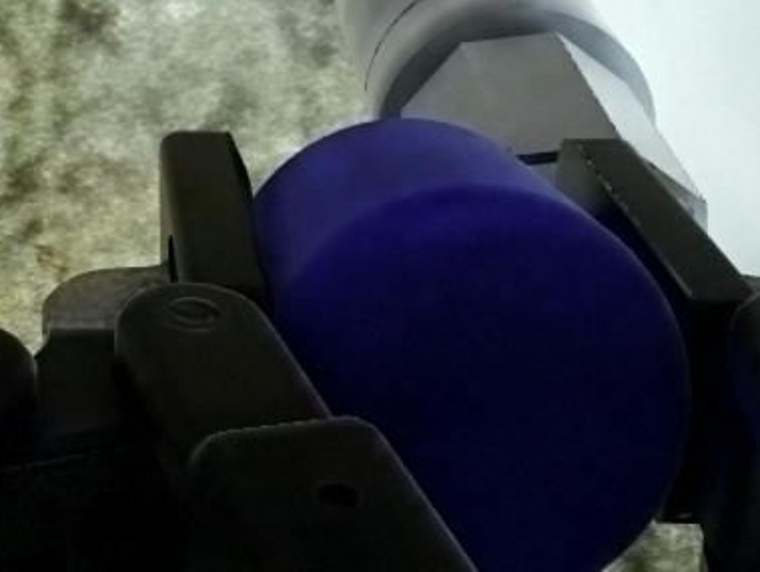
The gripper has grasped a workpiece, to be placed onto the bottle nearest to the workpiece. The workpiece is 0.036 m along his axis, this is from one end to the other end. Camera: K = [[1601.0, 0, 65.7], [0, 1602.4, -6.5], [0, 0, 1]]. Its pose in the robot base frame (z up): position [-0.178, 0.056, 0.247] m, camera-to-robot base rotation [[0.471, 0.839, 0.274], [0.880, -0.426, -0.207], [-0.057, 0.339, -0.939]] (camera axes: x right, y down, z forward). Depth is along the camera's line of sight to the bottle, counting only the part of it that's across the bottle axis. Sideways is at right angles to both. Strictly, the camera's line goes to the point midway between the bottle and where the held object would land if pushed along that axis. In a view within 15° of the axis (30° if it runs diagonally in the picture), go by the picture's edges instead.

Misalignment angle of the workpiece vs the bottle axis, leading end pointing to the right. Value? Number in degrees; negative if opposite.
-8
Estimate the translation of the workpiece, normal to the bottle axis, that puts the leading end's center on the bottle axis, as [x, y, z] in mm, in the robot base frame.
[14.0, 16.6, 0.0]
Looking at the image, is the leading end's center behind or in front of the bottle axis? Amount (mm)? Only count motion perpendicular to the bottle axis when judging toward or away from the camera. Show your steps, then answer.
Leading end at (401, 295), bottle at (575, 267)
Gap along the axis ≈ 14.8 mm
Pushed straight on, it lands at (382, 225)
Its miss has a component of 100.7 px toward the viewer
Scale that way ≈ 8.09 px/mm
Offset = 100.7 / 8.09 = 12.4 mm
So: 12.4 mm in front
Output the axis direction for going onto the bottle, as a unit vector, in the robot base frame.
[0.00, 0.00, -1.00]
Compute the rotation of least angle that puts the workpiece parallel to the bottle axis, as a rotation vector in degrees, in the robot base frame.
[9, 12, 0]
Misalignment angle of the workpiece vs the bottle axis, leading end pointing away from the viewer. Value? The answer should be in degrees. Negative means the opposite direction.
12
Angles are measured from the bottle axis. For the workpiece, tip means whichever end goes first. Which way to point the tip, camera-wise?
Toward the camera.
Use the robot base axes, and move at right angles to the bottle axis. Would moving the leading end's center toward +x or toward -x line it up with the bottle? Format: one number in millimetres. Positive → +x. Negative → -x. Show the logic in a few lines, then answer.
Move to the right ≈ 17.8 mm, along [0.09, 1.00, 0.00]
Move away from the viewer ≈ 12.4 mm, along [1.00, -0.09, 0.00]
x: 17.8 × 0.09 + 12.4 × 1.0 = 14.0 mm
So: 14.0
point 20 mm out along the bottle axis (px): (624, 369)
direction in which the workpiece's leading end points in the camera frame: [0.01, -0.10, 1.00]
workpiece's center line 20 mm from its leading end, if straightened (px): (432, 411)
